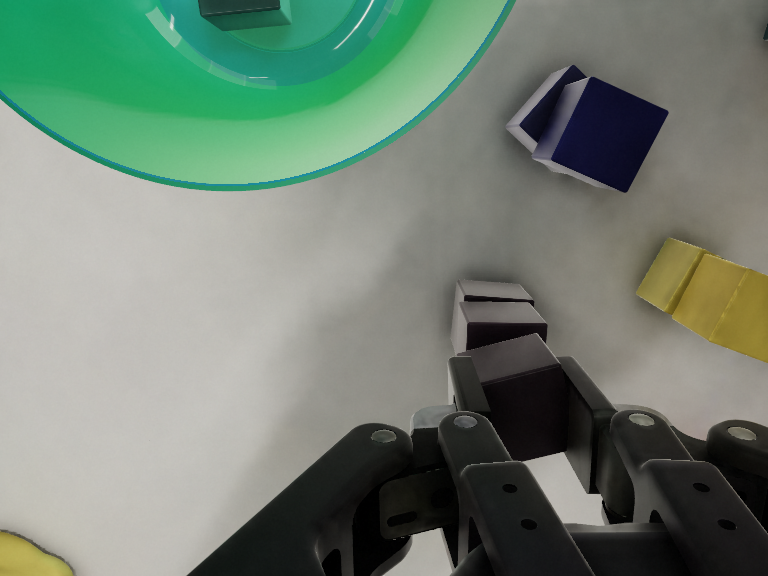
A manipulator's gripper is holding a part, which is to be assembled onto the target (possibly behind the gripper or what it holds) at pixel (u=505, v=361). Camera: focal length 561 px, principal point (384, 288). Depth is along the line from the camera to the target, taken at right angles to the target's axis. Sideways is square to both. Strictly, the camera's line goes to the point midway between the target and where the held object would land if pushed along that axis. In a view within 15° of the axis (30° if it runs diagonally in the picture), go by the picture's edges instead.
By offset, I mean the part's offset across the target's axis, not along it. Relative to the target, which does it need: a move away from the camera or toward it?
toward
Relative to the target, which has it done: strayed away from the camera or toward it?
away
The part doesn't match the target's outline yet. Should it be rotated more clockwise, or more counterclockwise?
It should be rotated more clockwise.
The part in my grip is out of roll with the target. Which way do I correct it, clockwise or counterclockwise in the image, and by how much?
Clockwise, by 16°.
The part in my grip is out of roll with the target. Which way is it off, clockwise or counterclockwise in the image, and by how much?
Counterclockwise, by 16°.
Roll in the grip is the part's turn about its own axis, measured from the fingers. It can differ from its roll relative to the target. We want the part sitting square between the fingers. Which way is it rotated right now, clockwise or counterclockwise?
Right now it's rotated counterclockwise, by 15°.
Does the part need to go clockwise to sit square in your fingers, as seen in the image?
Yes
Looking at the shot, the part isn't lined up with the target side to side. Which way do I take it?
Right
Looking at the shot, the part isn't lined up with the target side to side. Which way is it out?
Left
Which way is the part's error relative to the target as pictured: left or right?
Left
